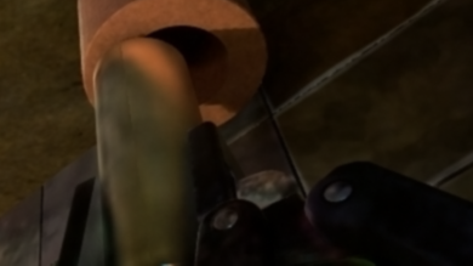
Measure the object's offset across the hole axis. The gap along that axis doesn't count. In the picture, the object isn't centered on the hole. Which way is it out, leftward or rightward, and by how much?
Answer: Leftward, 11.0 mm

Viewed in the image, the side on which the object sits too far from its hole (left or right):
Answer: Left

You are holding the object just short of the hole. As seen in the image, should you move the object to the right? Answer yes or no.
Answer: Yes

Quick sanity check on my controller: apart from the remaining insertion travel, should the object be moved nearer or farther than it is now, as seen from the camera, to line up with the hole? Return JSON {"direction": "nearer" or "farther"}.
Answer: {"direction": "farther"}

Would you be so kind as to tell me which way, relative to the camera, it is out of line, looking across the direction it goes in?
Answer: Toward the camera

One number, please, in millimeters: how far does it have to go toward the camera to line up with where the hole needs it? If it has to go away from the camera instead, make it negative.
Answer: -2.5 mm

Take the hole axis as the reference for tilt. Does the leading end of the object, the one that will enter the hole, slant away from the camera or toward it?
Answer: away

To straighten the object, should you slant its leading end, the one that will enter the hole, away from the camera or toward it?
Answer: toward

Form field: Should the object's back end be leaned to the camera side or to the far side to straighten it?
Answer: The back end should be leaned 2° to the far side.
